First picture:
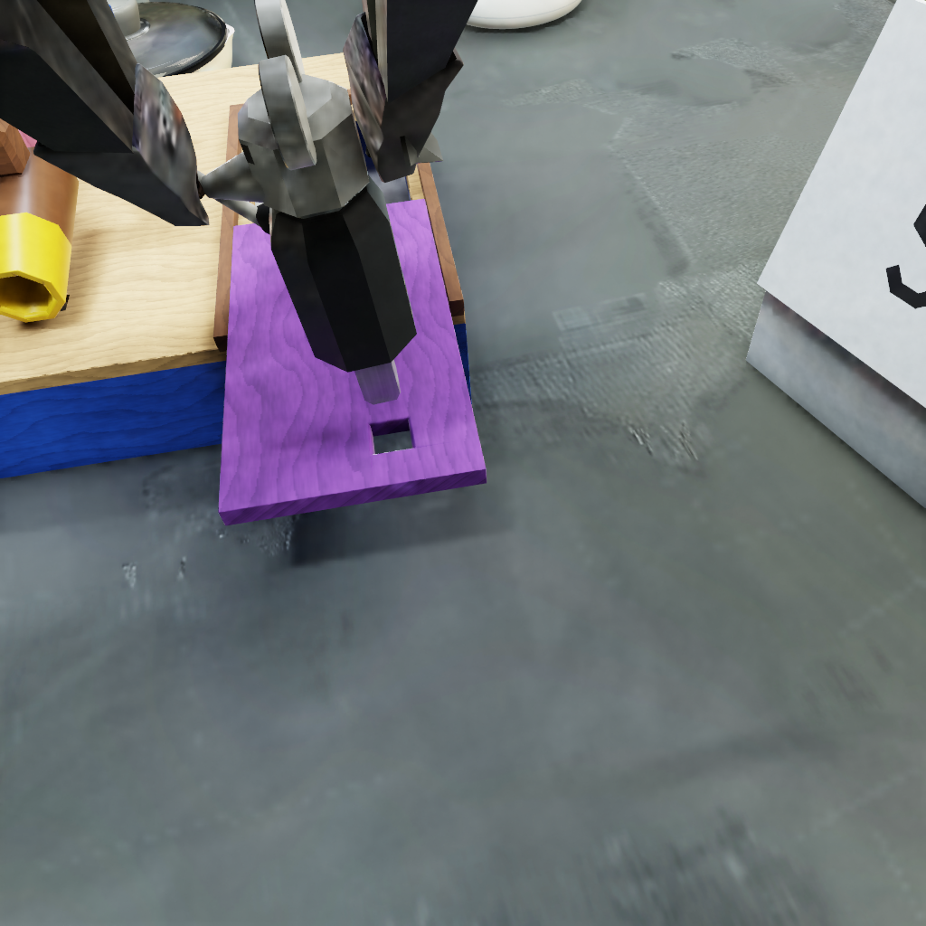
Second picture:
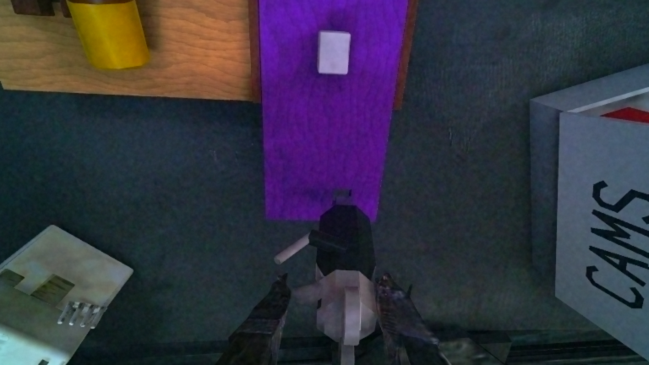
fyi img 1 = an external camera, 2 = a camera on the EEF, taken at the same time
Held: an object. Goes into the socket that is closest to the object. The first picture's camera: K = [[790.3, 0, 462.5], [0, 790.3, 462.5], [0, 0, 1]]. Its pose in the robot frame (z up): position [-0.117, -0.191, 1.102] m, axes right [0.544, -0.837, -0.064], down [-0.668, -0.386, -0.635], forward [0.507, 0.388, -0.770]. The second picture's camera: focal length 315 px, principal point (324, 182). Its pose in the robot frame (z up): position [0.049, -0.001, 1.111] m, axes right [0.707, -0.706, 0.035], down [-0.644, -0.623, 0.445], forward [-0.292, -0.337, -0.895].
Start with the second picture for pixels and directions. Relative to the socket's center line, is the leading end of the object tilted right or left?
Right

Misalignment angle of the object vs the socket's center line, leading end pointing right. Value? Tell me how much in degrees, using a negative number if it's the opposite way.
5

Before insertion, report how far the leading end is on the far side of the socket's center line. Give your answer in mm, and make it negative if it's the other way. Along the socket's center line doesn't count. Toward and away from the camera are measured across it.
-4.5

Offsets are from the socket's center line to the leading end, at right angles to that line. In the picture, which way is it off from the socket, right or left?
right

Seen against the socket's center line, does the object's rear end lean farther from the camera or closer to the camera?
Farther

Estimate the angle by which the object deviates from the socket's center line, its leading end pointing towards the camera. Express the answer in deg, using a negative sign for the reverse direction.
2

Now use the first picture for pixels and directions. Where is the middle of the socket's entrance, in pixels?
(390, 434)

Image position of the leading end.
(383, 393)

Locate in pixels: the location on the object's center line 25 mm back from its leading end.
(362, 328)

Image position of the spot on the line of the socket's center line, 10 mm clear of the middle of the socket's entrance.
(385, 410)

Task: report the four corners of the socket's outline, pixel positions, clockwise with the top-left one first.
(368, 422), (408, 416), (413, 446), (372, 453)

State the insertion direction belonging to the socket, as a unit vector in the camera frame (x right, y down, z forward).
[0.06, 0.64, 0.77]

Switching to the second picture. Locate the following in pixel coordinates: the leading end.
(343, 200)

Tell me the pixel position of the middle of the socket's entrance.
(341, 197)

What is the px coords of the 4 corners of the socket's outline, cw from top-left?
(332, 189), (351, 189), (349, 205), (331, 205)

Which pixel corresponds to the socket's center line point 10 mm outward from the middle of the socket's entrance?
(342, 205)

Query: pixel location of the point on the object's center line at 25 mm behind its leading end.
(344, 226)

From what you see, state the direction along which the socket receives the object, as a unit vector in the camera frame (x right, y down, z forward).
[-0.04, -0.44, 0.89]

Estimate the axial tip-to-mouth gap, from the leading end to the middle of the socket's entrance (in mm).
12.2

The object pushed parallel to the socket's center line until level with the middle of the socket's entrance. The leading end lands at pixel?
(342, 191)

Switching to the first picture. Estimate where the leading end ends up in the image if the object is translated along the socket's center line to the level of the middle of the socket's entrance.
(389, 422)

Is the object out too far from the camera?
Yes
